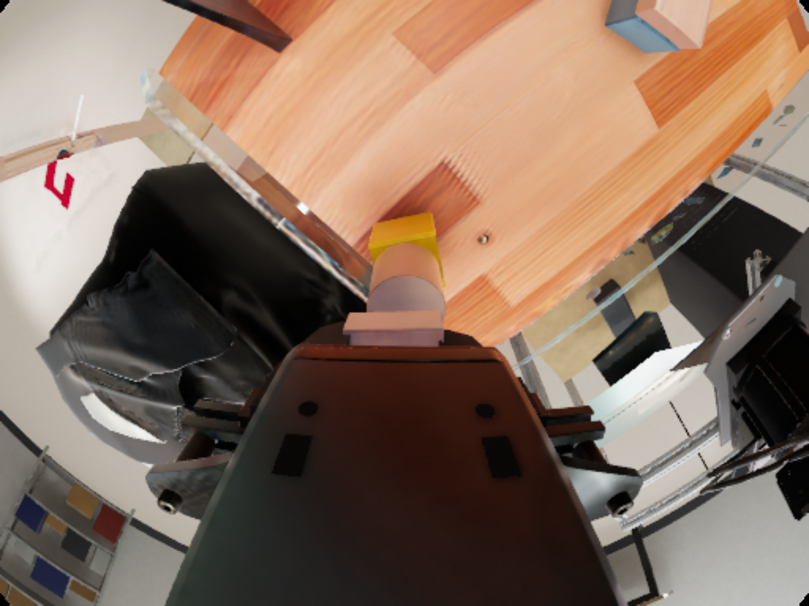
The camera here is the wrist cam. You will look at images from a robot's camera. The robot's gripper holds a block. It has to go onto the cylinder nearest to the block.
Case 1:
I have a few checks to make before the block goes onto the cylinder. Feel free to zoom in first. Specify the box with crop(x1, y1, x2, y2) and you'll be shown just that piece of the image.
crop(310, 220, 510, 420)
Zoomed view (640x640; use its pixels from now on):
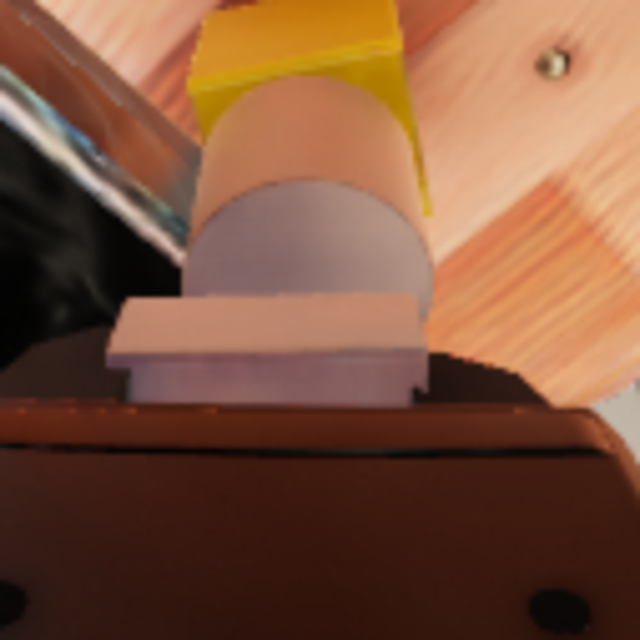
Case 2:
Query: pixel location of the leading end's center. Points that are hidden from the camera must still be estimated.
(272, 420)
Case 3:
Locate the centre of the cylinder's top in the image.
(307, 292)
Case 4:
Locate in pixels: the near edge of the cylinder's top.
(311, 177)
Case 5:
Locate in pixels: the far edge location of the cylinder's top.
(304, 392)
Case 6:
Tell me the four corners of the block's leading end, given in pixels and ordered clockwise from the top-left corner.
(124, 294), (414, 288), (408, 531), (146, 535)
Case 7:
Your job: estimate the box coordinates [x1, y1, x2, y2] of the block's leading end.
[124, 288, 414, 535]
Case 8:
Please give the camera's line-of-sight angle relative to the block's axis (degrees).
27 degrees
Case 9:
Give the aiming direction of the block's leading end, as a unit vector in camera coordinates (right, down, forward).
[-0.01, -0.33, 0.94]
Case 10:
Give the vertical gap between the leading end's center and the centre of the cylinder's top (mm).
13.6 mm
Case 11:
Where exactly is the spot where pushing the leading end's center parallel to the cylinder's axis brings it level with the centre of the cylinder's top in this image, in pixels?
(276, 345)
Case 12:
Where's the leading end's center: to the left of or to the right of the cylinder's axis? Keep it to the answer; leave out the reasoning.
left
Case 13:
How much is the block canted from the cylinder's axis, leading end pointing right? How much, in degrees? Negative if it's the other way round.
0
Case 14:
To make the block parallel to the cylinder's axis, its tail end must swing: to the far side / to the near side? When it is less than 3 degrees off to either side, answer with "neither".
far side
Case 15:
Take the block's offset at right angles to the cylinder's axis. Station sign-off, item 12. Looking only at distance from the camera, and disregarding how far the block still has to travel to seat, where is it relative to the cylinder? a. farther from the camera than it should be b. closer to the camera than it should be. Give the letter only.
a
